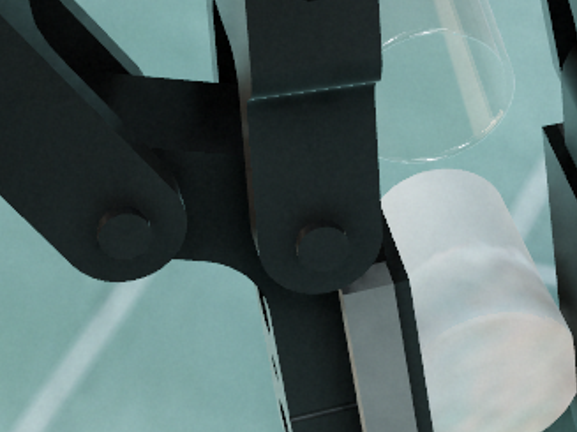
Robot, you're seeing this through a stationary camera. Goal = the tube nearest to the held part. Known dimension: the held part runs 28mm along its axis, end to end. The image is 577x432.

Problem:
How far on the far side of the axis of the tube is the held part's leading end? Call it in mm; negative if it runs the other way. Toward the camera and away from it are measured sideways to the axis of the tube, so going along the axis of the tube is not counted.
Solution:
9.8

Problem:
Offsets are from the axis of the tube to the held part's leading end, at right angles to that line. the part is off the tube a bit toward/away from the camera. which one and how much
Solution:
away, 9.8 mm

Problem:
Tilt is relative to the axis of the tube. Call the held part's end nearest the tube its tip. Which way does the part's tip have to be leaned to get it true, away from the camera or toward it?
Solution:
Toward

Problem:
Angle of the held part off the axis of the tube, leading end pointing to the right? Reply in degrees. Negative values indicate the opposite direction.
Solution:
-1.2
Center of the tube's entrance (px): x=428, y=98
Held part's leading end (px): x=435, y=222
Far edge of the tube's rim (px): x=446, y=154
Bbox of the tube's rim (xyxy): [349, 34, 507, 159]
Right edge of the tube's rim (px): x=506, y=73
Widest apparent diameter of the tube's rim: 162 px
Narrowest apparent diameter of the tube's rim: 119 px
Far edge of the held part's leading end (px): x=452, y=273
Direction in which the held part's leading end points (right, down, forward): [-0.26, -0.63, 0.73]
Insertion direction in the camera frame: [-0.25, -0.68, 0.69]
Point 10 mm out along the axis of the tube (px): x=448, y=156
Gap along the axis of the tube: 9.1 mm
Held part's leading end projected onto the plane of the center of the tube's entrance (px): x=418, y=168
